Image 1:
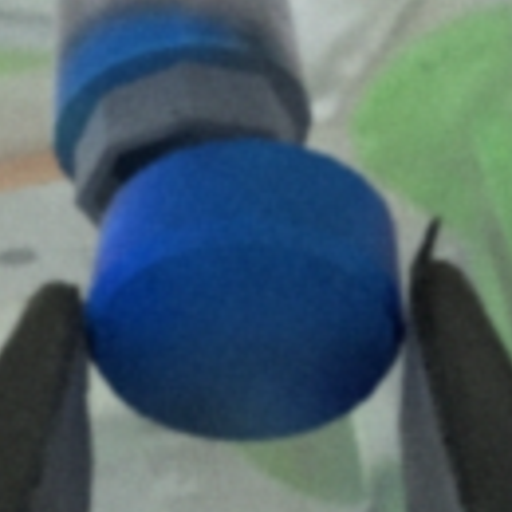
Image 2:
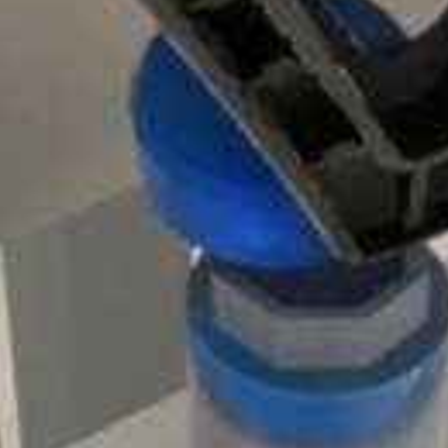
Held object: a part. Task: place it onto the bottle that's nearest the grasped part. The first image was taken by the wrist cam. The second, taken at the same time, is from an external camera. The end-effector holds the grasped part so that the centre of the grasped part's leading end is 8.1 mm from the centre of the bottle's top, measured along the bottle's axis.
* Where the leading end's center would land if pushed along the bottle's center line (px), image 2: x=282, y=215
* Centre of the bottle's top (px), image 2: x=319, y=240

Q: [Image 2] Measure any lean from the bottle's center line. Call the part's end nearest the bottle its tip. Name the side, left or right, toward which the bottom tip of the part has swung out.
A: right

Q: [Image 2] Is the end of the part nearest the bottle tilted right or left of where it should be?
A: right
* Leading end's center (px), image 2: x=283, y=148

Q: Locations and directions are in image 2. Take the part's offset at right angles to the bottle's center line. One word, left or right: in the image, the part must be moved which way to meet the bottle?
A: right

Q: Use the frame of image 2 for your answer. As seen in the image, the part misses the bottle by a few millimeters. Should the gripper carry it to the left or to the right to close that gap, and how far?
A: To the right, 3.5 mm

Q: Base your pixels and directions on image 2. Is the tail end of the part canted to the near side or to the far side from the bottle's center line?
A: Near side

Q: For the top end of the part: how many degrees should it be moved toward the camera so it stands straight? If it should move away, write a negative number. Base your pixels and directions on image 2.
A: -11.2°
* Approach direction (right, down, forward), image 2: [-0.03, 0.80, 0.59]

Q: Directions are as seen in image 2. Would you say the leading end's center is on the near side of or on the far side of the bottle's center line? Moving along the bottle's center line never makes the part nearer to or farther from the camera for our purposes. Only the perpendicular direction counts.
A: Far side
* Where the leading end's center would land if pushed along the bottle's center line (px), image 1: x=238, y=174
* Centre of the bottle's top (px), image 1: x=190, y=192
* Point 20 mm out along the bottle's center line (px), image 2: x=325, y=66
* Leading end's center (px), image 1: x=248, y=250
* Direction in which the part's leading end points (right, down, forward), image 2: [0.03, 0.67, 0.74]
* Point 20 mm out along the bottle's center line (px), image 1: x=211, y=401

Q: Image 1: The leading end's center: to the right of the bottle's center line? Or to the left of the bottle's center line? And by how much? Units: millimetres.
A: 4.5 mm right

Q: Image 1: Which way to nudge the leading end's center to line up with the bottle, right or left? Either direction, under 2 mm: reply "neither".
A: Left
